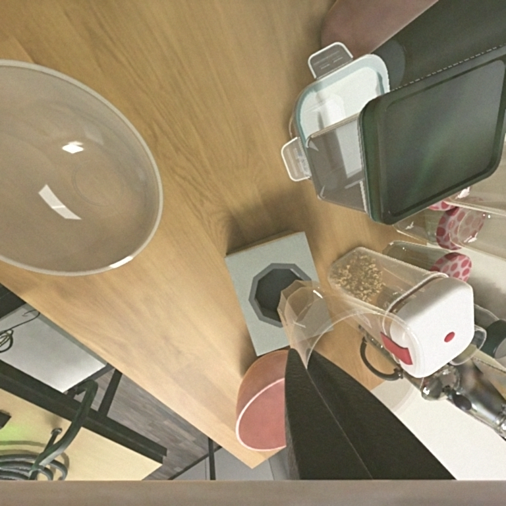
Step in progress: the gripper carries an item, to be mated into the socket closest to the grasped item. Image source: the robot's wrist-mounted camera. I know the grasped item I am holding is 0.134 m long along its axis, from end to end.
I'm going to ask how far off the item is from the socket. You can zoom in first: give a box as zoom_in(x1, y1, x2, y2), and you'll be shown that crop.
zoom_in(220, 260, 410, 450)
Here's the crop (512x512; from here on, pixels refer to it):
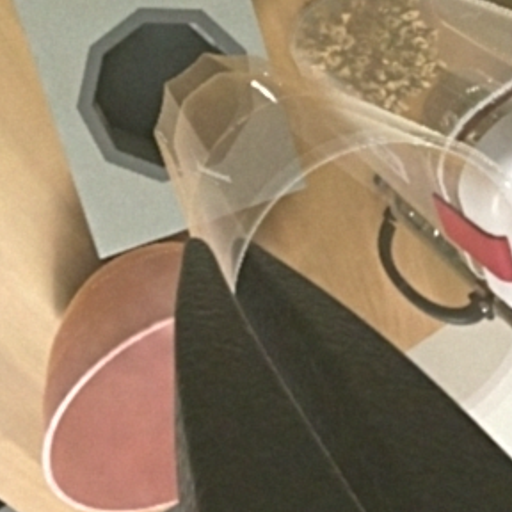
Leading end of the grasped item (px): (223, 118)
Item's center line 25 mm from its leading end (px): (240, 137)
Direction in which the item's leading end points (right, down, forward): [-0.06, -0.07, 1.00]
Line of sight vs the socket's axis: 19°
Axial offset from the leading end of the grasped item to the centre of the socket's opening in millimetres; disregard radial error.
Hard to tell from this far: roughly 0 to 24 mm. A closer look would help.
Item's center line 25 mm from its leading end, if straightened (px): (240, 136)
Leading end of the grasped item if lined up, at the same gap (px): (170, 98)
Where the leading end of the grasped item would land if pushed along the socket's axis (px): (218, 113)
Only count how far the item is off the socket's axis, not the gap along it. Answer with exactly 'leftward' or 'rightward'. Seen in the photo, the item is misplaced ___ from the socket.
rightward
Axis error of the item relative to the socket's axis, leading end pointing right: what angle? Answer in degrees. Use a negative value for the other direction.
0
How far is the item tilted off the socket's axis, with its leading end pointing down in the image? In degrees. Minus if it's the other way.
-1
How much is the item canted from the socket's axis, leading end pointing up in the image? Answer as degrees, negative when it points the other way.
+1
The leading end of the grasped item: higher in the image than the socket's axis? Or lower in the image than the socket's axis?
Lower
